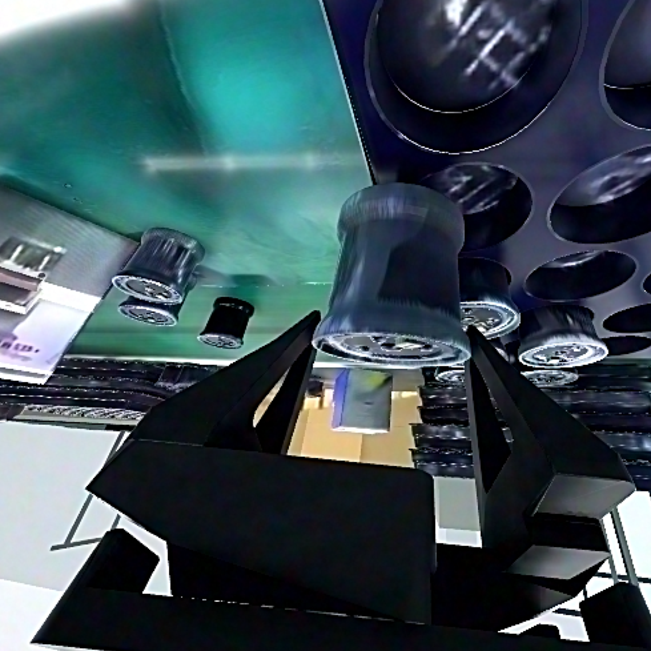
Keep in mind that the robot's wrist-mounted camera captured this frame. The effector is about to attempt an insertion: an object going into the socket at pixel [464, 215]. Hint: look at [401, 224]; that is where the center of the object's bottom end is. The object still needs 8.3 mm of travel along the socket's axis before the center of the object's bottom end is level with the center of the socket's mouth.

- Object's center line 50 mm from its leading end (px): [394, 307]
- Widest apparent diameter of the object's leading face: 124 px
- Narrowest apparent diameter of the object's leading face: 73 px
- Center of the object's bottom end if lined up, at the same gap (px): [465, 225]
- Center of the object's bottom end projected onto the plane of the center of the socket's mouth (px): [401, 214]
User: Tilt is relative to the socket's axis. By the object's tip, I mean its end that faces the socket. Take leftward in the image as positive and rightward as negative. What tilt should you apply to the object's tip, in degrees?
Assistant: 2°
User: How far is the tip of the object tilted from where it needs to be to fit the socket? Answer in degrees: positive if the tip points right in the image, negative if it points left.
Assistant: +2°
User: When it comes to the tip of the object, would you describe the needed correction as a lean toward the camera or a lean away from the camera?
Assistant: Away
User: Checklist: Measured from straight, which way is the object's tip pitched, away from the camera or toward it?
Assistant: The tip is pitched 6° toward the camera.
